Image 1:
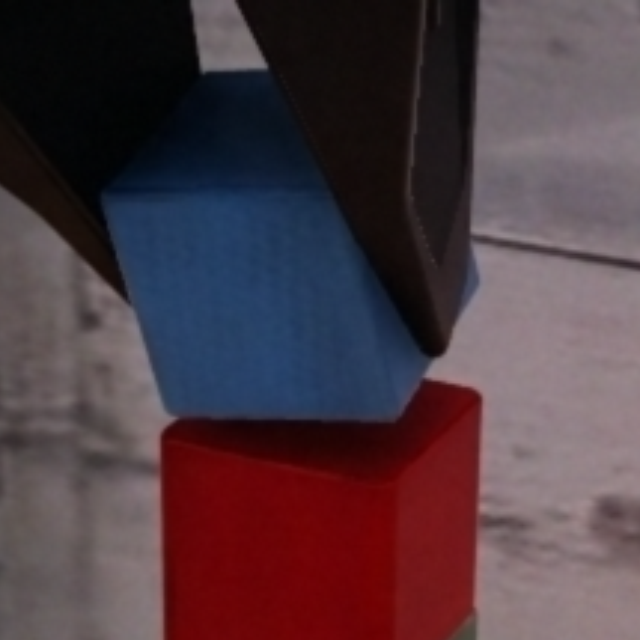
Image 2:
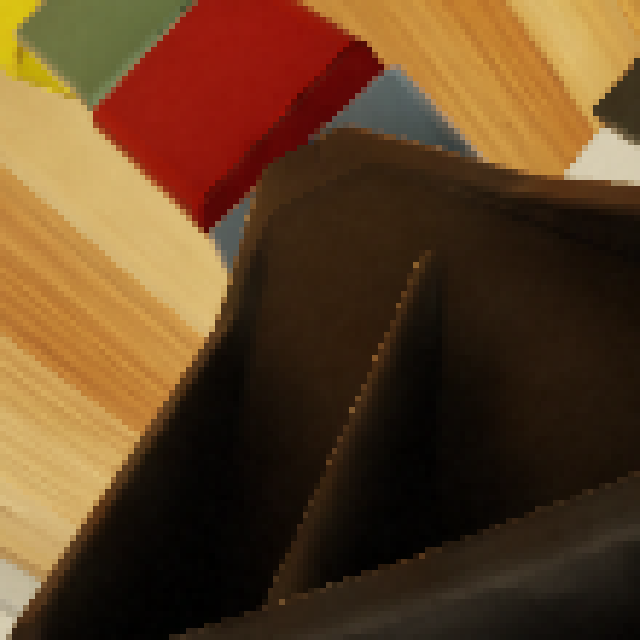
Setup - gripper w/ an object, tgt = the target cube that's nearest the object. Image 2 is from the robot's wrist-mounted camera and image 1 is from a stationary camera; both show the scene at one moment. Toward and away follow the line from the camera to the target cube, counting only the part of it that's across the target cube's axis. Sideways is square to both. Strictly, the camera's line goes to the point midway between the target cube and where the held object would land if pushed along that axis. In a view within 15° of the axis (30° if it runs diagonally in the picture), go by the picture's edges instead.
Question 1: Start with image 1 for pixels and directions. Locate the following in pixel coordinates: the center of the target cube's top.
(324, 411)
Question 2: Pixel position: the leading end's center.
(326, 352)
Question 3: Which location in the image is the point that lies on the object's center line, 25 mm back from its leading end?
(276, 158)
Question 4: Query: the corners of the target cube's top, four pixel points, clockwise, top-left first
(149, 435), (265, 343), (492, 388), (390, 487)
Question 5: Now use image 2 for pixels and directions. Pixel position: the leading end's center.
(372, 218)
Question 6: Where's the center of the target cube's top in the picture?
(337, 192)
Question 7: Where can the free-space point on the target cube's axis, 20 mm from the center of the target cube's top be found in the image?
(434, 267)
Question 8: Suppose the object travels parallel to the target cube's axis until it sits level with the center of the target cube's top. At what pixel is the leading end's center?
(338, 192)
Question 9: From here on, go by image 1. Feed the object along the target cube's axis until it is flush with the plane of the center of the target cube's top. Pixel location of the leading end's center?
(326, 411)
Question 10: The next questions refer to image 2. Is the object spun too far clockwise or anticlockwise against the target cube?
anticlockwise
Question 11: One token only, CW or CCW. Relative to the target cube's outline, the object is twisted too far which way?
CCW
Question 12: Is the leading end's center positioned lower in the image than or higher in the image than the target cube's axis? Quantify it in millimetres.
Higher, 0.1 mm
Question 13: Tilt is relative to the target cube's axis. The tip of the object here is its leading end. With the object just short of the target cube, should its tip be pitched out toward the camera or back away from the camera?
Out toward the camera
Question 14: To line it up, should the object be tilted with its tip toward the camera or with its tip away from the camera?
Tilt it 11° with its tip toward the camera.
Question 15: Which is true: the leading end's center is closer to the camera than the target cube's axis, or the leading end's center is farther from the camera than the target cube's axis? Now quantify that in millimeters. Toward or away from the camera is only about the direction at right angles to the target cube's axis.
Farther, 0.1 mm
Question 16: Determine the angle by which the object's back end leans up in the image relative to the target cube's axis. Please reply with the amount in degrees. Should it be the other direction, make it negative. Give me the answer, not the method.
-10
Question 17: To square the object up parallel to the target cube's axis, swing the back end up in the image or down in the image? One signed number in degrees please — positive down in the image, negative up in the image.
-10
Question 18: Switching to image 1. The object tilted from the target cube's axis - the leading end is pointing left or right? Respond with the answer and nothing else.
Right
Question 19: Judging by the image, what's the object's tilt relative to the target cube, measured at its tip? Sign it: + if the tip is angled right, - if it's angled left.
13°
